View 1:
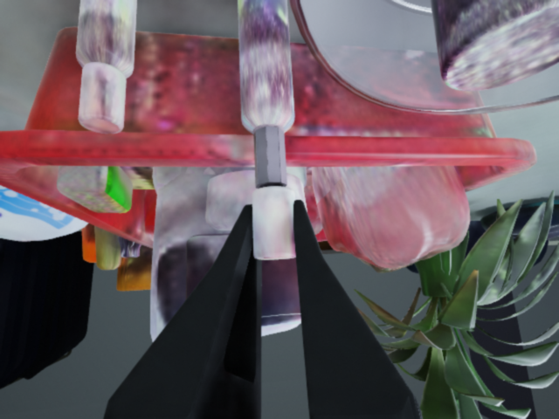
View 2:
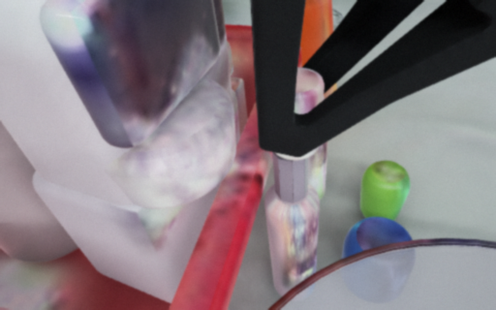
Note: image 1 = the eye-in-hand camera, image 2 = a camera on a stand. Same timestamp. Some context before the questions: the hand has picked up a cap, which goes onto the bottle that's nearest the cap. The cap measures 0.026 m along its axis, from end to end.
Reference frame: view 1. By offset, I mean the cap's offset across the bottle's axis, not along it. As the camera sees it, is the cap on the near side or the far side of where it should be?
the near side

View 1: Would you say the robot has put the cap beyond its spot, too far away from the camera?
No

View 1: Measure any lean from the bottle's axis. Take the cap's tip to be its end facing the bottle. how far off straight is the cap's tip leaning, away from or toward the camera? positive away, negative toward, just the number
+2°

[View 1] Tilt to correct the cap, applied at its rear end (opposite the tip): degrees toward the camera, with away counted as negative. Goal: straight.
-2°
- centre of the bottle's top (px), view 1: (271, 186)
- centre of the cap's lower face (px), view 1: (273, 191)
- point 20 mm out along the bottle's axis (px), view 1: (273, 236)
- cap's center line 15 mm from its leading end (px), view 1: (274, 229)
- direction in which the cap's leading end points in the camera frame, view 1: [-0.04, -0.97, 0.22]
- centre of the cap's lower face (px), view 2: (294, 144)
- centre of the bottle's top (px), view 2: (290, 148)
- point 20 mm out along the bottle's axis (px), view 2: (288, 102)
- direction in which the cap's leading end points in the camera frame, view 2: [0.07, 0.72, 0.69]
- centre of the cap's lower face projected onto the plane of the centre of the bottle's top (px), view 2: (294, 150)
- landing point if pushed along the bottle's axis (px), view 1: (273, 185)
